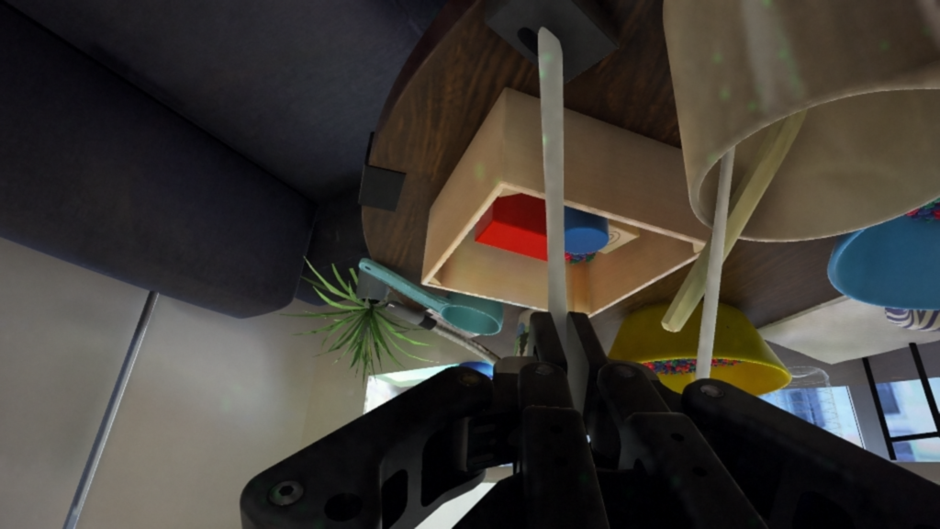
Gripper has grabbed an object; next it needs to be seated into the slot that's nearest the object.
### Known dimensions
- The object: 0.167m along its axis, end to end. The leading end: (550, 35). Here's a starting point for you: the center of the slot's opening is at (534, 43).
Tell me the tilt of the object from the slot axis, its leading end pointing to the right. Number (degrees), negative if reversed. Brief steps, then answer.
Leading end at (550, 35)
50 mm back along its center line: (552, 133)
If it were straight, that would be at (550, 127)
The difference has a component of 2.6 px to the right
At about 2.67 px/mm, that's 2.6 / 2.67 = 1.0 mm
Its back end leans asin(1.0 / 50) = 1° that way, so its leading end points to the left
Answer: -1
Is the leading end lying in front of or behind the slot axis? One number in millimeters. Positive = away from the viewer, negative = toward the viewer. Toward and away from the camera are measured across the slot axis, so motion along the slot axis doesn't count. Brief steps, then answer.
Leading end at (550, 35), slot at (534, 43)
Gap along the axis ≈ 5.4 mm
Pushed straight in, it lands at (550, 26)
Its miss has a component of 15.9 px toward the viewer
Scale that way ≈ 1.96 px/mm
Offset = 15.9 / 1.96 = 8.1 mm
Answer: -8.1
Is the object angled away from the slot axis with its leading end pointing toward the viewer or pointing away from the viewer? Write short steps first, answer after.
Leading end at (550, 35)
50 mm back along its center line: (552, 133)
If it were straight, that would be at (550, 127)
The difference has a component of 6.2 px away from the viewer
At about 1.81 px/mm, that's 6.2 / 1.81 = 3.4 mm
Its back end leans asin(3.4 / 50) = 4° that way, so its leading end points toward the viewer
Answer: Toward
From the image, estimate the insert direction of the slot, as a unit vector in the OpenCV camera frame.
[0.07, -0.89, 0.45]
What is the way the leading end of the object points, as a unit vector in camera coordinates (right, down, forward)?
[0.04, -0.92, 0.39]
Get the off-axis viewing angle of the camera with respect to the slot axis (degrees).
40°
